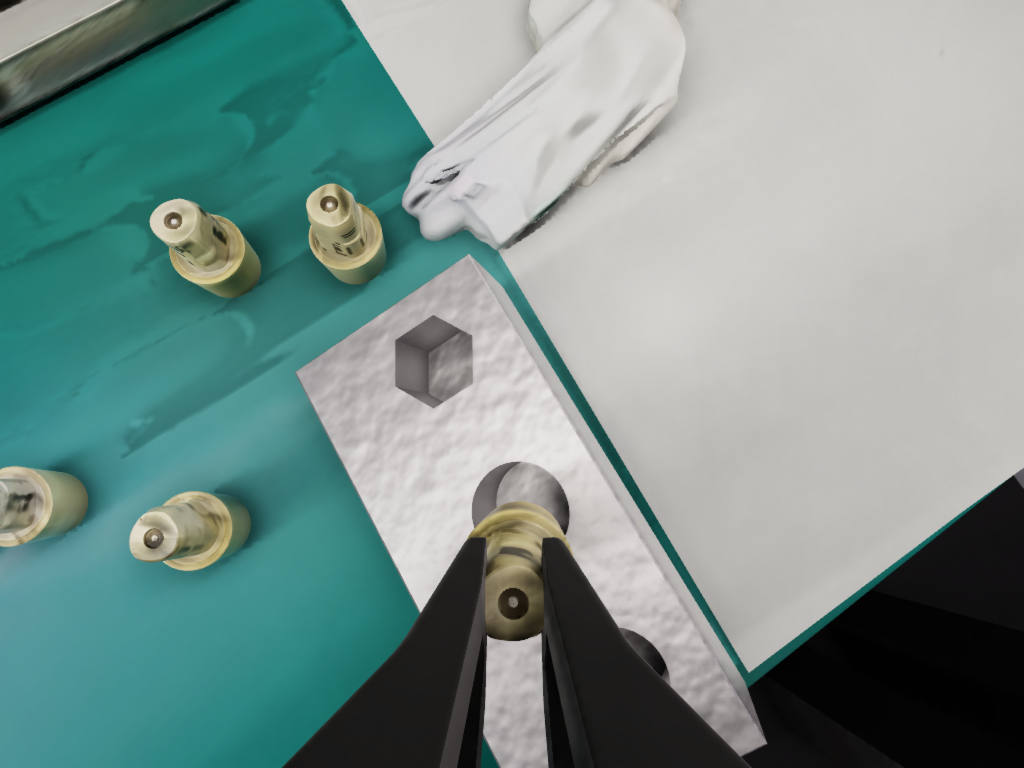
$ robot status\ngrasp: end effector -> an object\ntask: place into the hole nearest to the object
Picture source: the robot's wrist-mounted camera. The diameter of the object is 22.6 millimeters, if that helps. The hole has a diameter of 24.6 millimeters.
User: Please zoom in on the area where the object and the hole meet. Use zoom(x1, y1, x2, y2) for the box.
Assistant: zoom(320, 430, 590, 700)
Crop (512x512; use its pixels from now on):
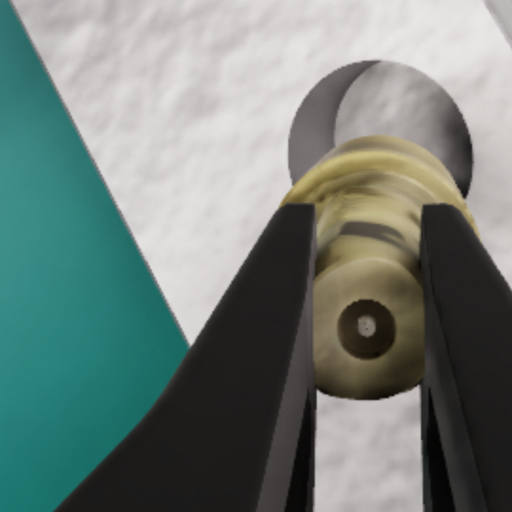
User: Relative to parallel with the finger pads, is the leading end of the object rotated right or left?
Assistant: Right
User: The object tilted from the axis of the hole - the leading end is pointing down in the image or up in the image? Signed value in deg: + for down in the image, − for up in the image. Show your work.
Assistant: Leading end at (380, 219)
30 mm back along its center line: (369, 293)
If it were straight, that would be at (312, 271)
The difference has a component of 20.8 px down in the image
At about 11.02 px/mm, that's 20.8 / 11.02 = 1.9 mm
Its rear end leans asin(1.9 / 30) = 4° that way, so its leading end points up in the image
Answer: -4
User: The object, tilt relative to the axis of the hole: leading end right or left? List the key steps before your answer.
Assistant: Leading end at (380, 219)
30 mm back along its center line: (369, 293)
If it were straight, that would be at (312, 271)
The difference has a component of 55.2 px right
At about 10.45 px/mm, that's 55.2 / 10.45 = 5.3 mm
Its rear end leans asin(5.3 / 30) = 10° that way, so its leading end points left
Answer: Left
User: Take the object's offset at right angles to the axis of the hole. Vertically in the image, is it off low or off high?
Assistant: Low
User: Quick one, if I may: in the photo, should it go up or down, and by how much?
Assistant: Up, 6.1 mm
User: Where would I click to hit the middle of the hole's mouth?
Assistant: (378, 156)
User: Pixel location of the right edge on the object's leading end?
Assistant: (466, 219)
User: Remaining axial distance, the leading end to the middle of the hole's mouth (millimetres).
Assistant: Hard to tell from nearly end-on: probably 0 to 14 mm. A look from the side would help.
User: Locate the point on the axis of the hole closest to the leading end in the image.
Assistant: (359, 166)
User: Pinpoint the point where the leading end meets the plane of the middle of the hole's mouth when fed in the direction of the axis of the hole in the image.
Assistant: (399, 205)
